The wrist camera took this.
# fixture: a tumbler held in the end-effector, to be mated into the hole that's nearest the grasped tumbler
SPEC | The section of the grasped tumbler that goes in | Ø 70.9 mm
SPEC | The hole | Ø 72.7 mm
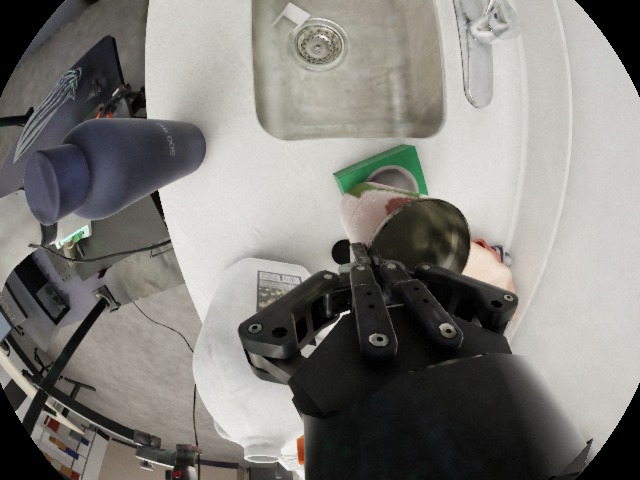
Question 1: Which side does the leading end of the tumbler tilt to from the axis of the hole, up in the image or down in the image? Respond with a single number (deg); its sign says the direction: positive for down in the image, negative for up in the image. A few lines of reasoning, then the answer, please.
Leading end at [366, 209]
50 mm back along its center line: [380, 221]
If it were straight, that would be at [381, 224]
The difference has a component of 2.7 px up in the image
At about 0.91 px/mm, that's 2.7 / 0.91 = 3.0 mm
Its rear end leans asin(3.0 / 50) = 3° that way, so its leading end points down in the image
Final answer: 3
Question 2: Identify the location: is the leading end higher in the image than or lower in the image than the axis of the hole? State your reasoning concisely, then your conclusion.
Leading end at [366, 209], hole at [390, 197]
Gap along the axis ≈ 3.2 mm
Pushed straight in, it lands at [365, 209]
Its miss has a component of 11.3 px down in the image
Scale that way ≈ 0.78 px/mm
Offset = 11.3 / 0.78 = 14.5 mm
Final answer: lower
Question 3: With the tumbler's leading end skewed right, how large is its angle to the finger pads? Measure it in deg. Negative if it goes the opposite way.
-5
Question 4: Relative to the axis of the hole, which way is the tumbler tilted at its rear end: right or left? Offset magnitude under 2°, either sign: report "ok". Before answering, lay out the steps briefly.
Leading end at [366, 209]
50 mm back along its center line: [380, 221]
If it were straight, that would be at [381, 224]
The difference has a component of 0.9 px left
At about 0.9 px/mm, that's 0.9 / 0.9 = 1.0 mm
Its rear end leans asin(1.0 / 50) = 1° that way, so its leading end points right
Final answer: ok
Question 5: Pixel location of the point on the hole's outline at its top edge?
[393, 168]
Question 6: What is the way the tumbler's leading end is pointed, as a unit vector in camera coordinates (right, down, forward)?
[-0.11, -0.36, 0.93]
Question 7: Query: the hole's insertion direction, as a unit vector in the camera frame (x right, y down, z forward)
[-0.13, -0.41, 0.90]
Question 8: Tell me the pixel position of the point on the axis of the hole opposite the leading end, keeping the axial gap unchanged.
[391, 198]
